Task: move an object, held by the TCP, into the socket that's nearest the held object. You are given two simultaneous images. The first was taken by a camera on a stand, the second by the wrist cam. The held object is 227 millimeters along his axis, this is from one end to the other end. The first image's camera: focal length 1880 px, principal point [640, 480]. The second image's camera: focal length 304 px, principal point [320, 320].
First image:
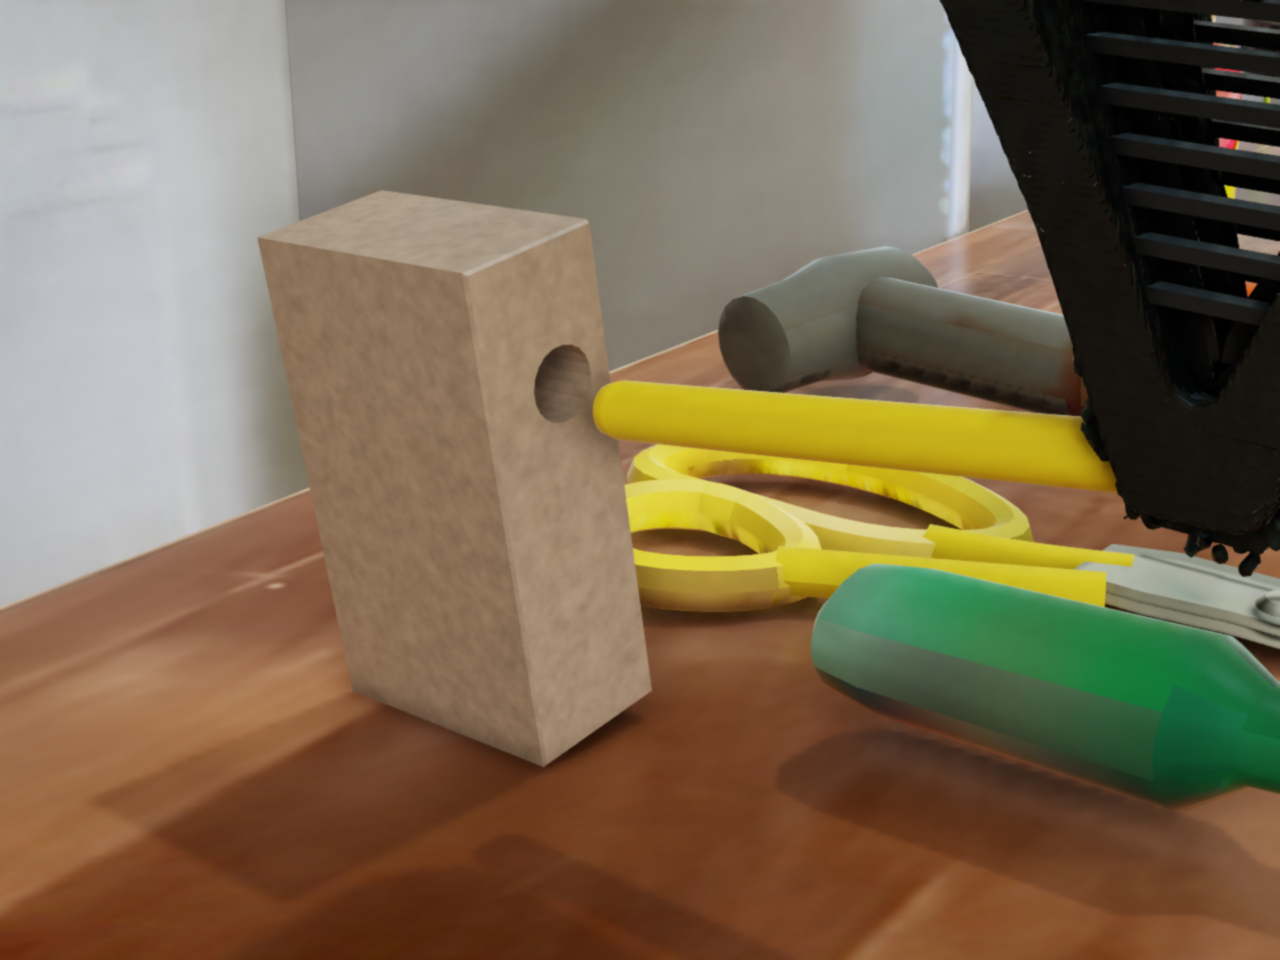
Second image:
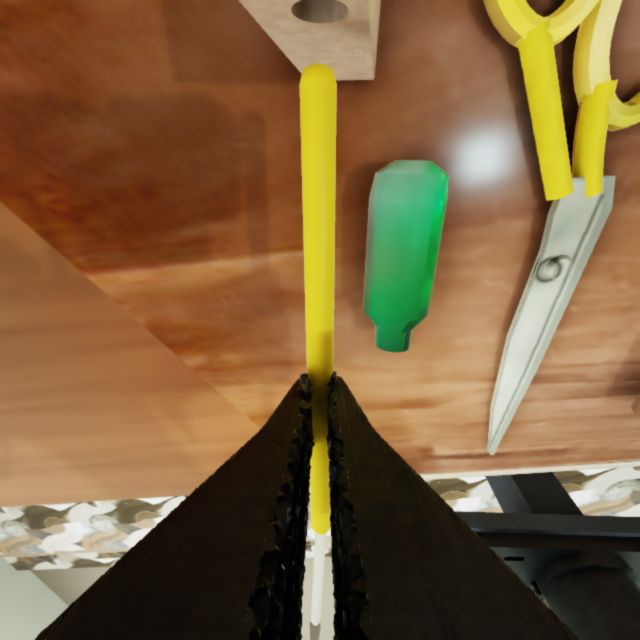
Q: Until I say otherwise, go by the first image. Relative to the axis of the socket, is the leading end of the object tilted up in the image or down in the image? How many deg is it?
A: 5 degrees down
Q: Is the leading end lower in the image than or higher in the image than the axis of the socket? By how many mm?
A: 2.1 mm lower
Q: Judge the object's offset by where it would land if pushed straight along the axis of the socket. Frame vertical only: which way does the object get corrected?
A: Toward the top
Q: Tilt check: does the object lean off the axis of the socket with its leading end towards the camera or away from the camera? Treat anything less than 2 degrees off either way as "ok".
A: ok
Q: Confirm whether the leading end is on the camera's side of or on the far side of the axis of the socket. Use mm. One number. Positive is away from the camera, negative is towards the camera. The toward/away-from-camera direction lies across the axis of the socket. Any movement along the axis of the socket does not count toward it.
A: 0.4
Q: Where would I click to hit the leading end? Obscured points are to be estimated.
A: [605, 408]
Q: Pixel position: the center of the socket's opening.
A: [563, 383]
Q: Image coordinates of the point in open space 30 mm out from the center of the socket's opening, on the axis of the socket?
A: [734, 421]
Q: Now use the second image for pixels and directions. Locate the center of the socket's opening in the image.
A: [320, 11]
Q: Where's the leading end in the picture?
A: [318, 67]
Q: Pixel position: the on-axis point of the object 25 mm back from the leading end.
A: [317, 194]
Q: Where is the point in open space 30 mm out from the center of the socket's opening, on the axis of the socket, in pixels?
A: [317, 181]
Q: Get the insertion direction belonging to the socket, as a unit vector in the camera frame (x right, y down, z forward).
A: [0.02, -0.89, -0.46]
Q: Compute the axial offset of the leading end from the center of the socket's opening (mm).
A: 8.0
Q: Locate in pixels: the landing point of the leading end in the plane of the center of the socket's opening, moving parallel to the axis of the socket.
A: [318, 16]
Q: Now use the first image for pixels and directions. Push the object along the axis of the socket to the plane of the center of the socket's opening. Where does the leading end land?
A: [561, 398]
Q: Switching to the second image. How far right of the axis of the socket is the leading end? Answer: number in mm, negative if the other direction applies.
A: -0.3
